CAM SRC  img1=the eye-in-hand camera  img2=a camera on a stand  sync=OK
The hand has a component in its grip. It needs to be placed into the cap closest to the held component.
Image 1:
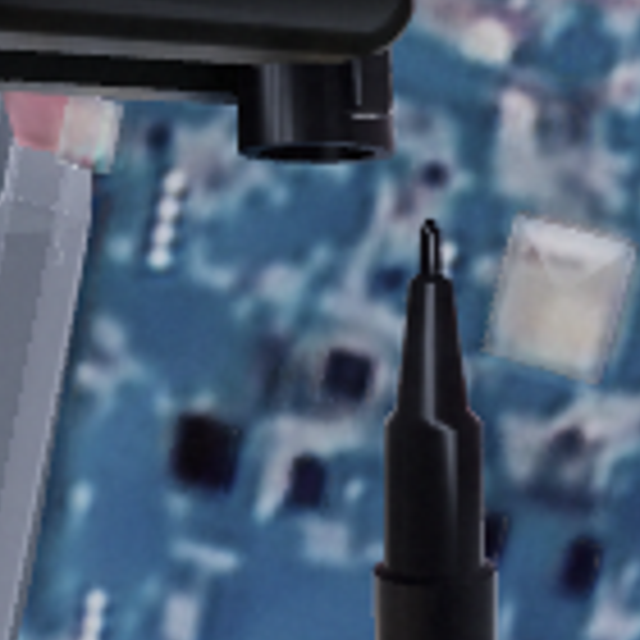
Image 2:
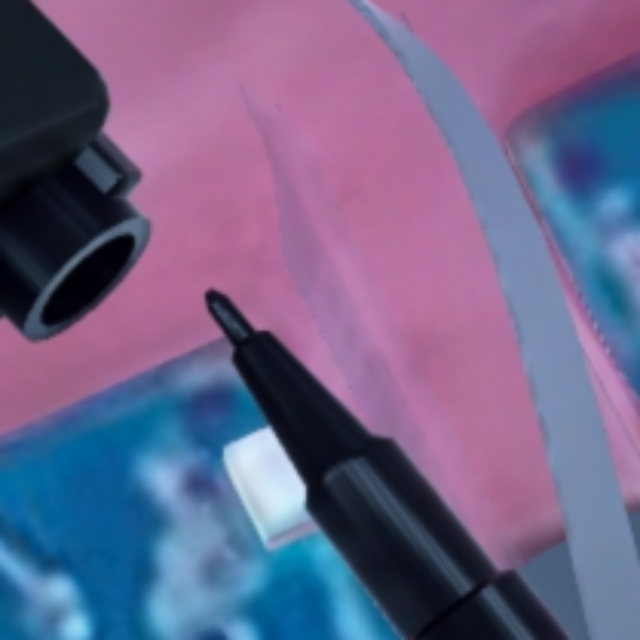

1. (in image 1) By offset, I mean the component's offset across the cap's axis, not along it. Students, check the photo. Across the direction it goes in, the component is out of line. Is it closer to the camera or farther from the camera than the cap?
Farther
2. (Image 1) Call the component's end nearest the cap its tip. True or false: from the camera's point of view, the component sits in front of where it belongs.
False
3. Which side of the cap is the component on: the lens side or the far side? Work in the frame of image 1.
the far side
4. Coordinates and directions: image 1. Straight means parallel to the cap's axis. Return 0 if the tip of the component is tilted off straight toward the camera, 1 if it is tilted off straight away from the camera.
0
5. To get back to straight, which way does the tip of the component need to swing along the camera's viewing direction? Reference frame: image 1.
Away from the camera
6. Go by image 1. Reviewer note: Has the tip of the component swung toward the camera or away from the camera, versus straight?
The tip has swung 12° toward the camera.
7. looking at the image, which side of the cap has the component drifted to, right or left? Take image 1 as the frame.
right
